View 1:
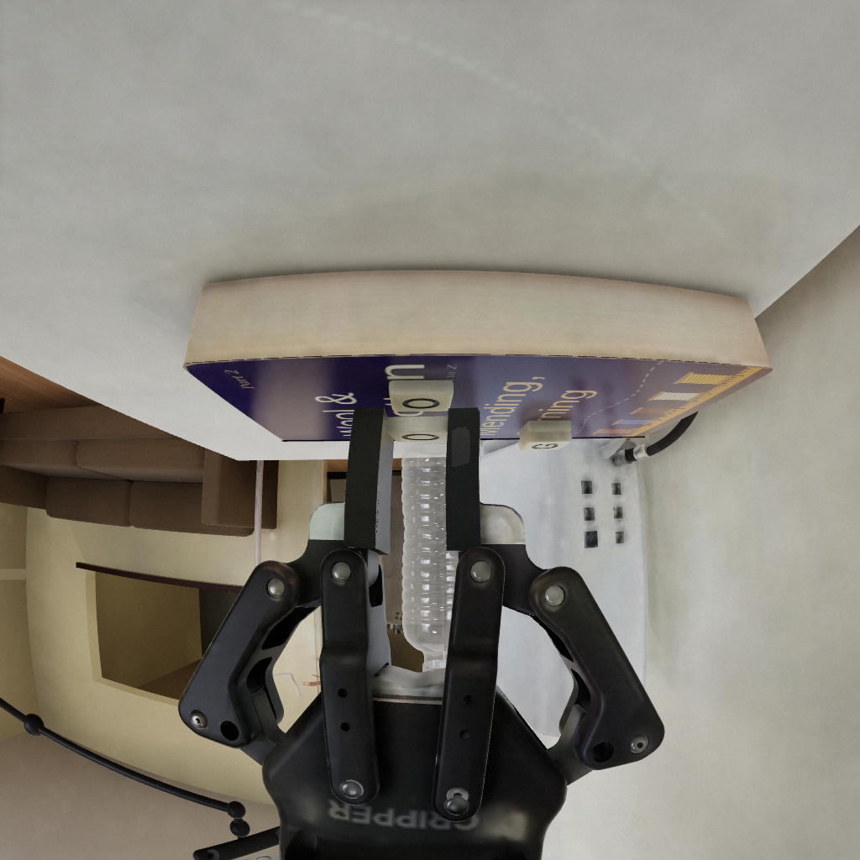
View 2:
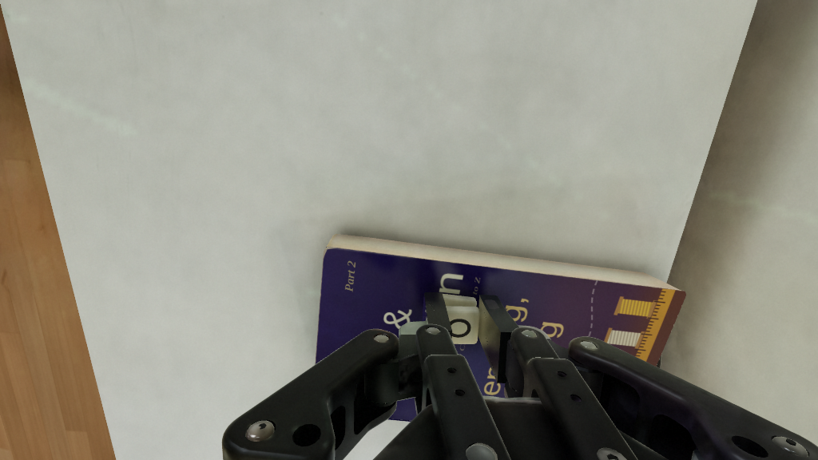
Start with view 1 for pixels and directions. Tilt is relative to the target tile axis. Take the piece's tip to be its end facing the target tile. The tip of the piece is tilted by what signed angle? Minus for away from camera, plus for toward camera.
+3°
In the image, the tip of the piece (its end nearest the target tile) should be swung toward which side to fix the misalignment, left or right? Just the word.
left
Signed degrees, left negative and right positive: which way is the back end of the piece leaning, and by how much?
-2°
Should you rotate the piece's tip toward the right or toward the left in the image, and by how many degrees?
Toward the left, 2°
